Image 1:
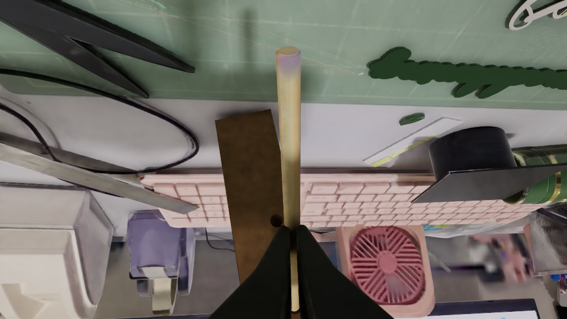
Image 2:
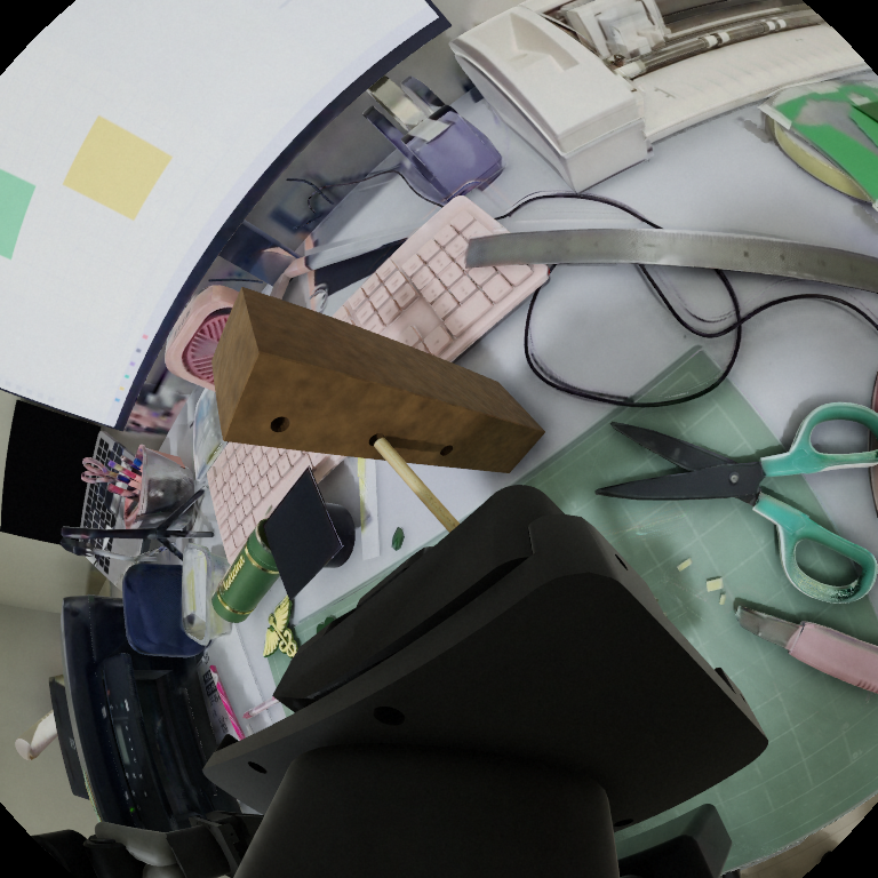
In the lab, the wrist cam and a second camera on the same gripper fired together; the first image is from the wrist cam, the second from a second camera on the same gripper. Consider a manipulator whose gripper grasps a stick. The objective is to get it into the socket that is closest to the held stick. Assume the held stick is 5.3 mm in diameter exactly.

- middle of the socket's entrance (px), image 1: (294, 306)
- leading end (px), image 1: (294, 306)
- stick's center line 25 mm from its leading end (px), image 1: (293, 281)
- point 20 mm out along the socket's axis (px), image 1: (294, 307)
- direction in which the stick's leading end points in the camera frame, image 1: [0.03, 0.74, 0.68]
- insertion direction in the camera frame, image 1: [0.04, 0.39, 0.92]
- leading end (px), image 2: (378, 440)
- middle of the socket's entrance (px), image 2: (376, 439)
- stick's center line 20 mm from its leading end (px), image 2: (410, 478)
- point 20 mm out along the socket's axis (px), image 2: (398, 476)
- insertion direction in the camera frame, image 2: [-0.49, -0.67, 0.56]
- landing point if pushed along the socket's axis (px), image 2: (377, 439)
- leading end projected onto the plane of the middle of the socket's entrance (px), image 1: (294, 306)
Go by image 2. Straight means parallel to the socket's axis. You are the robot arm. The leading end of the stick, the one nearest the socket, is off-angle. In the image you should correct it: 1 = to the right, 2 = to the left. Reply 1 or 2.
1
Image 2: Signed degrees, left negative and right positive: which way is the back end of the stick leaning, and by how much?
+9.9°
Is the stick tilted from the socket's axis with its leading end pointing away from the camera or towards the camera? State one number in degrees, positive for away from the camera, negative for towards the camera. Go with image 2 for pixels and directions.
-22.4
